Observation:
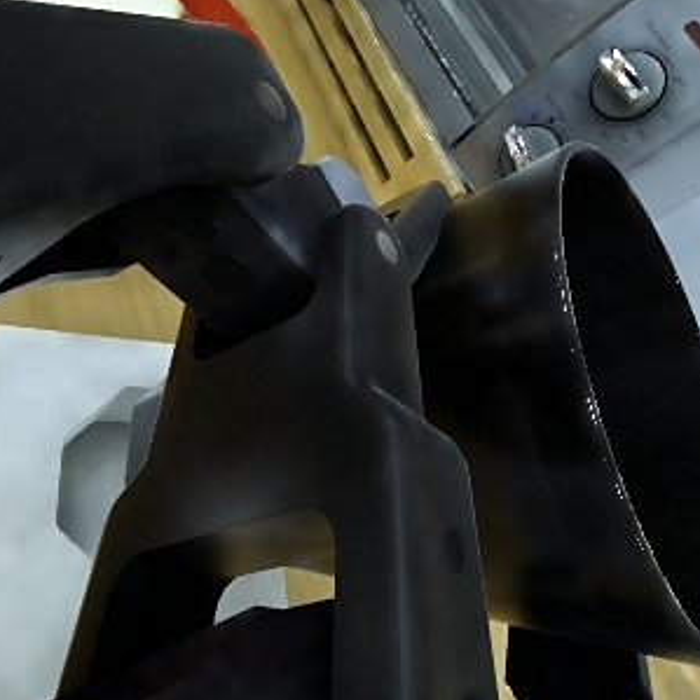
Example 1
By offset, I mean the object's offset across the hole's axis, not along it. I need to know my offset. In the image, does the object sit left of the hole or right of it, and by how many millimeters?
Right of it, 7.2 mm
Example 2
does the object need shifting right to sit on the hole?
no
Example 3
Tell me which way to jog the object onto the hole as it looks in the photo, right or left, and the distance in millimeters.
Left, 7.2 millimeters
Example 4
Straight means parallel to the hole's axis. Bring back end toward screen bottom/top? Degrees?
Toward screen top, 9.7°
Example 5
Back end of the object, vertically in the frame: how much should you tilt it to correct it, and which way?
9.7°, up
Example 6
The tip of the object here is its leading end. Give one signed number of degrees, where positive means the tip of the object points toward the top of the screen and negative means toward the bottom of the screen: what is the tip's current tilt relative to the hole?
9.7
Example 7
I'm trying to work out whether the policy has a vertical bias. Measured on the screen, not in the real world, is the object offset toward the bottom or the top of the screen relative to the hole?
Top
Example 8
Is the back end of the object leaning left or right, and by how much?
Right, 9.9°
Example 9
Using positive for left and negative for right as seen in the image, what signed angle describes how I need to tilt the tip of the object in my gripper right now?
-9.9°
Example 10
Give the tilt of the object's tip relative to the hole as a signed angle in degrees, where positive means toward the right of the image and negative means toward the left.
-9.9°
